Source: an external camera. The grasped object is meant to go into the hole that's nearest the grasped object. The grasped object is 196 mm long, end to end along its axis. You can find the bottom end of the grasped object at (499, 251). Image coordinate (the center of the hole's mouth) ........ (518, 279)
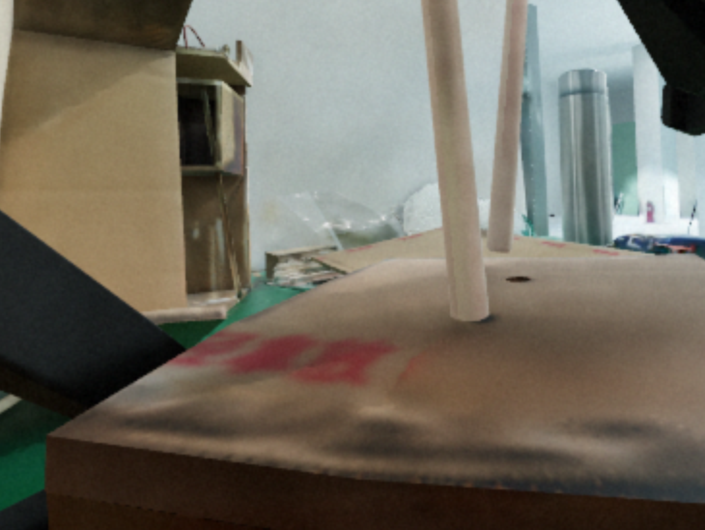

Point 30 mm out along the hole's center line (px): (512, 111)
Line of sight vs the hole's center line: 78°
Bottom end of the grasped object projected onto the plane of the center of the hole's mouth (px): (500, 278)
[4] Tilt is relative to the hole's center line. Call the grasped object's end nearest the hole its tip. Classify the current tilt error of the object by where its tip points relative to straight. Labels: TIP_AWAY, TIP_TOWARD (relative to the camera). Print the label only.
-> TIP_TOWARD
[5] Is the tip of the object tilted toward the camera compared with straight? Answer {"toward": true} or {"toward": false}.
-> {"toward": true}
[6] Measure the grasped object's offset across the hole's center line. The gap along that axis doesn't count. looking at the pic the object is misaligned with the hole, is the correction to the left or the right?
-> to the right
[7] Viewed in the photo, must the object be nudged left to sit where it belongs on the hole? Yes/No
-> No
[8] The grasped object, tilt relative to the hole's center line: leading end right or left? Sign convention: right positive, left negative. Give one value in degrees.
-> -6
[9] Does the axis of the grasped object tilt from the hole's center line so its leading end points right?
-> No
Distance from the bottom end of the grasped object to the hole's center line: 4 mm
